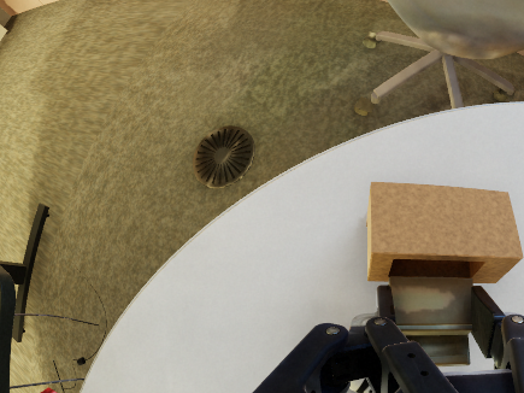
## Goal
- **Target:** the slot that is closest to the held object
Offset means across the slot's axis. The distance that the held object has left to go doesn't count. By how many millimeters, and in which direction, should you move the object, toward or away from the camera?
9.4 mm toward the camera
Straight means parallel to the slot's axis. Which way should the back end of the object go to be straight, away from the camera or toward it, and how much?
Away from the camera, 2 degrees.
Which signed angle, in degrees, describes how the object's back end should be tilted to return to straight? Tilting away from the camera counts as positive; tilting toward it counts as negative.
+2°
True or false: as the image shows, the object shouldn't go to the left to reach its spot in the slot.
True
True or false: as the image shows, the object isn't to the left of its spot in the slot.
False
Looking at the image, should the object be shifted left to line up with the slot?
No
